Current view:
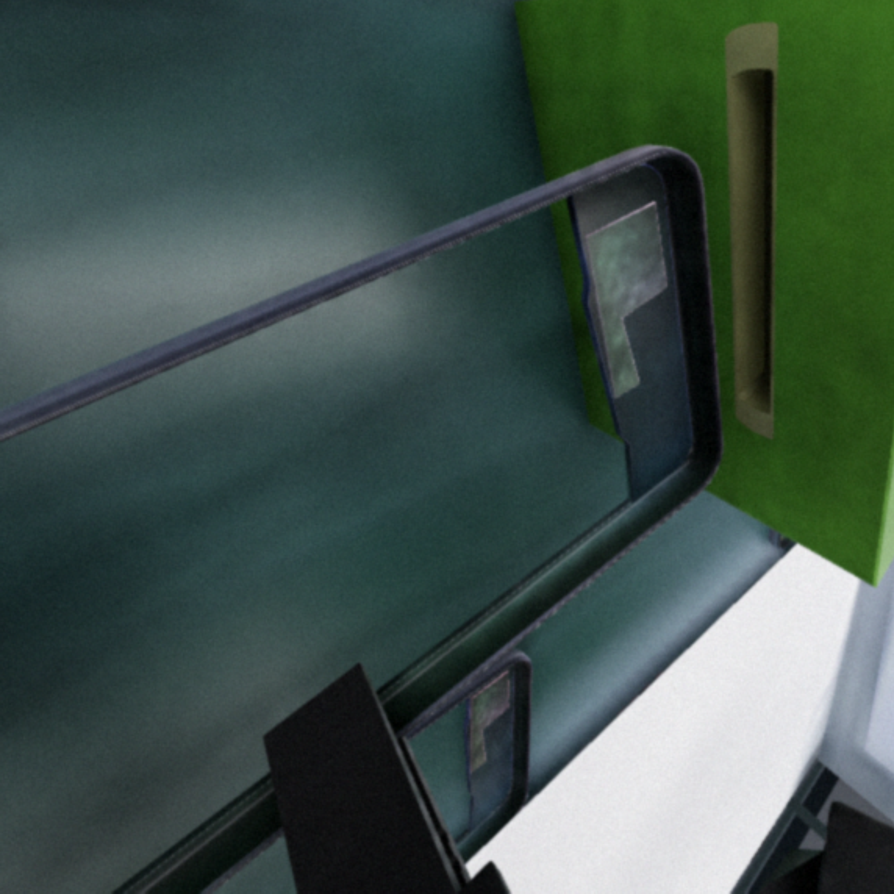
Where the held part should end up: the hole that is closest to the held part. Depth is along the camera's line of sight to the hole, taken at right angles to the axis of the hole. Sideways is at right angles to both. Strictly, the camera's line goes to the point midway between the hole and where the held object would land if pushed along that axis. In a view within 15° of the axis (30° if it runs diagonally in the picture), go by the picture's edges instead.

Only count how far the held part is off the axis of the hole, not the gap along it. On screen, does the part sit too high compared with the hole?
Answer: No

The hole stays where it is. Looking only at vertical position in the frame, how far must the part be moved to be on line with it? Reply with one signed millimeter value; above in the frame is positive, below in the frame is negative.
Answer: +4.0 mm

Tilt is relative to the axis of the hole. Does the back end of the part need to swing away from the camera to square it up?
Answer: No

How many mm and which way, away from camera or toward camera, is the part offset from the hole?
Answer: 2.4 mm away from the camera.
